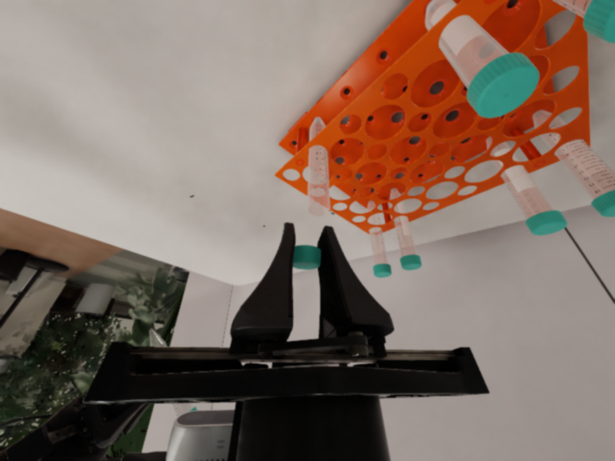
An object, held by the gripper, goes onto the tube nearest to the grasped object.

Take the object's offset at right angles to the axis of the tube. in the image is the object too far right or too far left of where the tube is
too far left

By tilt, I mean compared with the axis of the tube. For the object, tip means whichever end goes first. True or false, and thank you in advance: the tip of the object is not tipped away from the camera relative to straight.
True

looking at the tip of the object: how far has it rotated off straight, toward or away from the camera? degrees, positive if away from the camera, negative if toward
-5.4°

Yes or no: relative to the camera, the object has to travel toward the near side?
Yes

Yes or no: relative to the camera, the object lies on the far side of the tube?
Yes

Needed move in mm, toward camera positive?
7.3 mm
